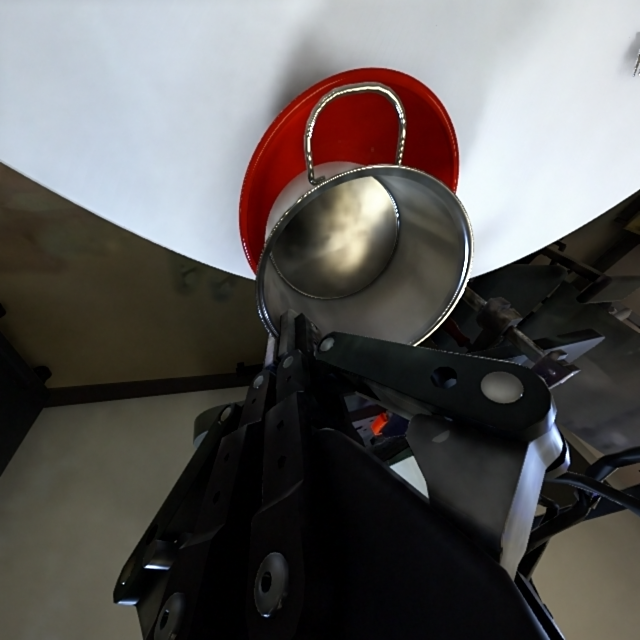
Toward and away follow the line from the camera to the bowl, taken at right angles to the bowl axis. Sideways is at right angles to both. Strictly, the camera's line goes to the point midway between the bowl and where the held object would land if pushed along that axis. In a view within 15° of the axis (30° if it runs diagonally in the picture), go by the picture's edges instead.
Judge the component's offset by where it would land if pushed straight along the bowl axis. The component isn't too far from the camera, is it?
No, it isn't.
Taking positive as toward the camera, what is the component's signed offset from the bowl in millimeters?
+14.4 mm
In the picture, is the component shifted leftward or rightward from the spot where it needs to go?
It's shifted leftward.
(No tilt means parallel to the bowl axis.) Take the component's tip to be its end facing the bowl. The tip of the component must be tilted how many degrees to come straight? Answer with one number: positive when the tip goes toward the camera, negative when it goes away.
+12°
